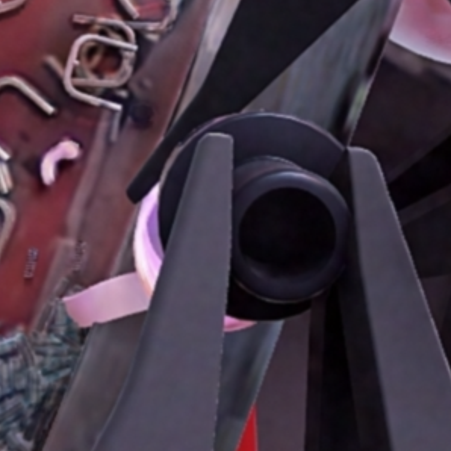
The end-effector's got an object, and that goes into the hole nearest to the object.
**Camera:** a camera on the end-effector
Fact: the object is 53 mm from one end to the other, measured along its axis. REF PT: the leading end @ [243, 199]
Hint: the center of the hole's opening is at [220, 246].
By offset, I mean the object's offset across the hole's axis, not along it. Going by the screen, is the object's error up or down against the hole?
The error is up on the screen.
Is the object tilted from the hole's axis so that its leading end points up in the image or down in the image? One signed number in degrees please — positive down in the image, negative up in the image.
-1
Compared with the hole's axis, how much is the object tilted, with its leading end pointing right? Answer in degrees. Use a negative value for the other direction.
0
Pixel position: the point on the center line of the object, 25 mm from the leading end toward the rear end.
[260, 213]
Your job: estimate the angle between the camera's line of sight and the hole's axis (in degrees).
7
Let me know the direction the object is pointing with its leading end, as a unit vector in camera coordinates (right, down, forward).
[-0.14, -0.04, 0.99]
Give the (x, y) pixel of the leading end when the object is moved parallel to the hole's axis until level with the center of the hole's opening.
[234, 193]
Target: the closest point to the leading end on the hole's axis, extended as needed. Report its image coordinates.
[228, 259]
